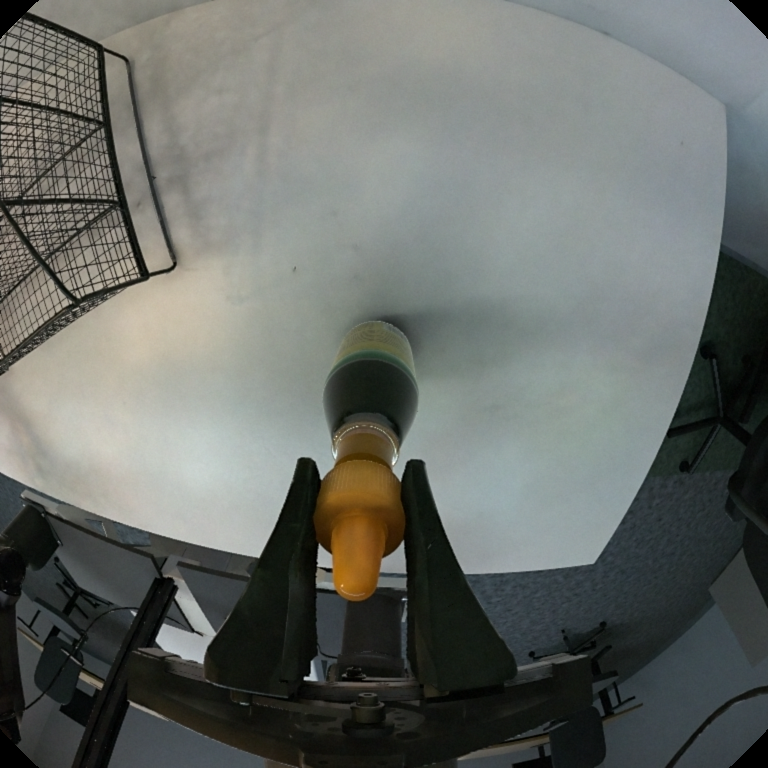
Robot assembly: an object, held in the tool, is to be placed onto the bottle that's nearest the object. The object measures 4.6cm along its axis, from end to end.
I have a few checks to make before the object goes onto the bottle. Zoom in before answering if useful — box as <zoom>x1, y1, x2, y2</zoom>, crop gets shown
<zoom>210, 350, 520, 660</zoom>
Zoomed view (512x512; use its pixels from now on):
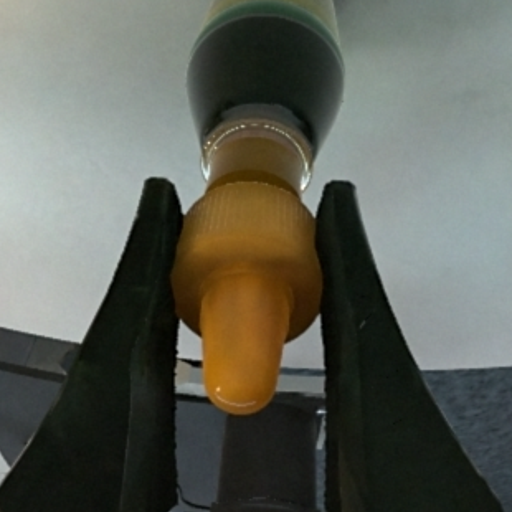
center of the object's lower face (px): (250, 243)
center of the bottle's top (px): (252, 210)
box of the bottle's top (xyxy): [201, 169, 303, 247]
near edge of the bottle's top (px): (256, 169)
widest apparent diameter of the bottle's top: 102 px
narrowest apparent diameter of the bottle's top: 78 px
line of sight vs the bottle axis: 40°
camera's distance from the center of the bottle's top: 14.8 cm
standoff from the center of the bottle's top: 18.7 mm
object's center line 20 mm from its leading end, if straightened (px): (243, 312)
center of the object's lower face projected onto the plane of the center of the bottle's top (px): (255, 191)
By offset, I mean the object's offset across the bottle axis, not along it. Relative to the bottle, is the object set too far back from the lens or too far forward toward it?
Too far forward toward the lens, 6.1 mm.
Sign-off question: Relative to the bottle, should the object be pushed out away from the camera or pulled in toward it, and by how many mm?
Out away from the camera, 6.1 mm
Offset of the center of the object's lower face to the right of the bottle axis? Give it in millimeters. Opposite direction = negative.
0.3
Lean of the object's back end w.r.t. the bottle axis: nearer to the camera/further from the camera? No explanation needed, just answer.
nearer
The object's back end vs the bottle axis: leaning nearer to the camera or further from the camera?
nearer
